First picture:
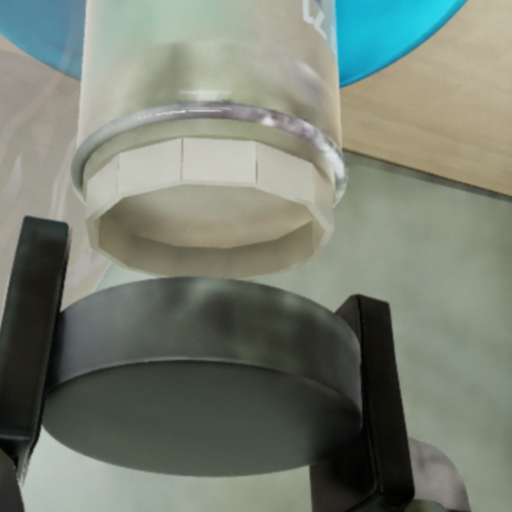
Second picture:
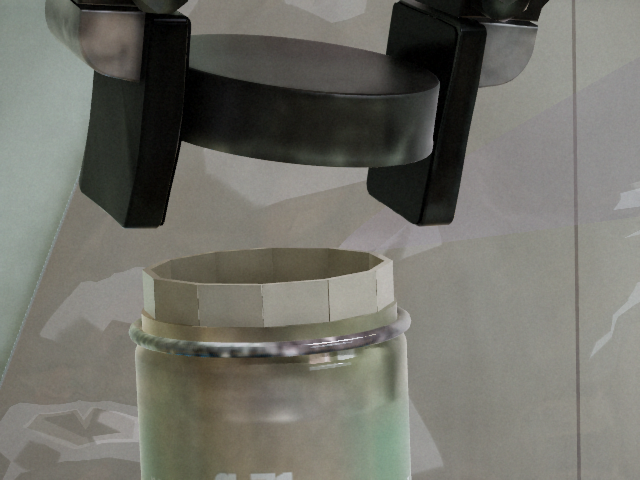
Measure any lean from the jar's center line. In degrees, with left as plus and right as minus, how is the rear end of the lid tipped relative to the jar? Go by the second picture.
-9°

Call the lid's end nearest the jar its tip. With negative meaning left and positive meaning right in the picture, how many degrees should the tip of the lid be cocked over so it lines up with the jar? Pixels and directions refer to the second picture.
9°

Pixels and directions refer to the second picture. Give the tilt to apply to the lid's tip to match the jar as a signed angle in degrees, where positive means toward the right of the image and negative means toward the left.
+9°

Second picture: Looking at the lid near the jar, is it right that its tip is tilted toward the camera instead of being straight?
No

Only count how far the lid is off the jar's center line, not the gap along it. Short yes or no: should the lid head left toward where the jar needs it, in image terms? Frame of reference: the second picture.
Yes

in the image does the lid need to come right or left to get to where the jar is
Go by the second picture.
left

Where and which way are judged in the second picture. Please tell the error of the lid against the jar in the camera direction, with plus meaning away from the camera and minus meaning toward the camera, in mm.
-4 mm

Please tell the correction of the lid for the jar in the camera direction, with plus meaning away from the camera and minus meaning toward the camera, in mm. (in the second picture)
+4 mm
